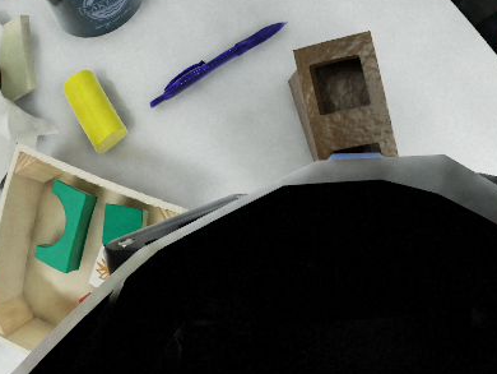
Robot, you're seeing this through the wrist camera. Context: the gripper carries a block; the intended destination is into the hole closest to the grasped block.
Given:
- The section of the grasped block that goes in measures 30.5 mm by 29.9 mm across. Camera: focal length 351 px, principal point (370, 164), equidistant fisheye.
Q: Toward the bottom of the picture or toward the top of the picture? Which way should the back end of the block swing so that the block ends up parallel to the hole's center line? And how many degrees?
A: Can't tell exactly from this view: probably between 18 degrees up and 11 degrees down. I'd look again from closer, or from another side.

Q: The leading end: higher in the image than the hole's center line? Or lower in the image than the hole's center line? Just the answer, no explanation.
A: higher

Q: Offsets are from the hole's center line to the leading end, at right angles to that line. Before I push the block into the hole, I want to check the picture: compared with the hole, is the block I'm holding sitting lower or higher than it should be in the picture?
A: higher

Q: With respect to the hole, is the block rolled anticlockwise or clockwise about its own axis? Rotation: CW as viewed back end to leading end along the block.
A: clockwise

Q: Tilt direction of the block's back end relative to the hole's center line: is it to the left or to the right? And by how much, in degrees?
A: Hard to tell from this view: somewhere between 8 degrees left and 21 degrees right. I'd look again from closer, or from another side.
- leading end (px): (357, 178)
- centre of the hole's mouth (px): (359, 171)
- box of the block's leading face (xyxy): [330, 151, 383, 204]
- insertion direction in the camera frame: [0.05, -0.20, 0.98]

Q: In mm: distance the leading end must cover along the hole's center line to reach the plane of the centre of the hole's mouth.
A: Can't tell exactly from nearly end-on: probably 7 to 31 mm. A side view would settle it.
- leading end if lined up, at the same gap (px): (356, 181)
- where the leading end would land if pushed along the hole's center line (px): (360, 169)
